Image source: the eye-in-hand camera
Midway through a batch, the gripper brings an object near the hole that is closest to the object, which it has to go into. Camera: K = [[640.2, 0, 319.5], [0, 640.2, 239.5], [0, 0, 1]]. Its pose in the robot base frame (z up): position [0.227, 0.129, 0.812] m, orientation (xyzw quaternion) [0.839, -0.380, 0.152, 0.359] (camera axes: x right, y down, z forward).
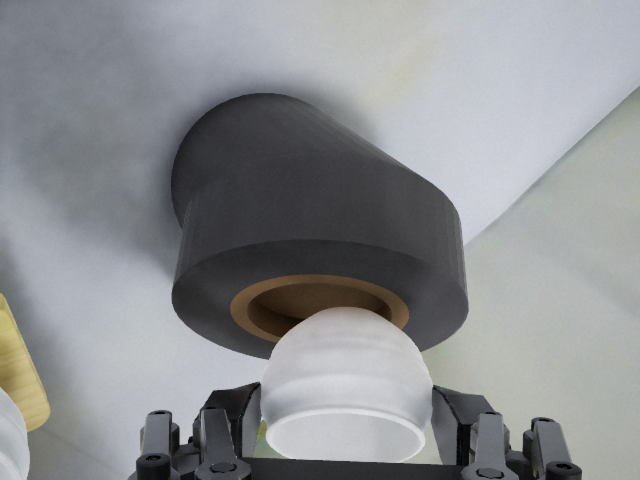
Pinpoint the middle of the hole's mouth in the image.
(319, 316)

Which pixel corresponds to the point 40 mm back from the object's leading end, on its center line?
(345, 429)

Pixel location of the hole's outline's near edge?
(318, 282)

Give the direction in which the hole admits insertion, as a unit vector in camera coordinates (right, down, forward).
[0.04, -0.86, 0.51]

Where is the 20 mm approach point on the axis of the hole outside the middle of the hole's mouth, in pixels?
(317, 365)

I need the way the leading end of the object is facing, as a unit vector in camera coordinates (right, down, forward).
[0.04, -0.79, 0.62]

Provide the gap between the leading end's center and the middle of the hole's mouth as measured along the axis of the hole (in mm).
4.6 mm

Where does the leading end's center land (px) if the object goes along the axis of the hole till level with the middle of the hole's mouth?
(347, 316)

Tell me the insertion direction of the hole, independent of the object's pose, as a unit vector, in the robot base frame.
[0.65, 0.00, -0.76]

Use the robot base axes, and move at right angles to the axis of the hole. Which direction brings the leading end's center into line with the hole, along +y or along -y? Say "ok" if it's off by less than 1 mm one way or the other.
+y

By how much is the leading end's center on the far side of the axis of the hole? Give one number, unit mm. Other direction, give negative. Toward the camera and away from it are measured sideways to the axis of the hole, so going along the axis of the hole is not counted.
-0.6

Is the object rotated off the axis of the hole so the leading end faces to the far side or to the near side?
Far side

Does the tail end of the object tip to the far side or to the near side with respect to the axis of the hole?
Near side

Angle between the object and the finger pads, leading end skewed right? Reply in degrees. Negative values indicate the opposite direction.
1

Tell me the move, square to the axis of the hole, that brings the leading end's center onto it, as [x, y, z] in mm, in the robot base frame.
[-7.1, 5.1, -6.2]

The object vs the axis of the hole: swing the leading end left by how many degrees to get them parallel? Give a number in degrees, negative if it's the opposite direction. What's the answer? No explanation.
0
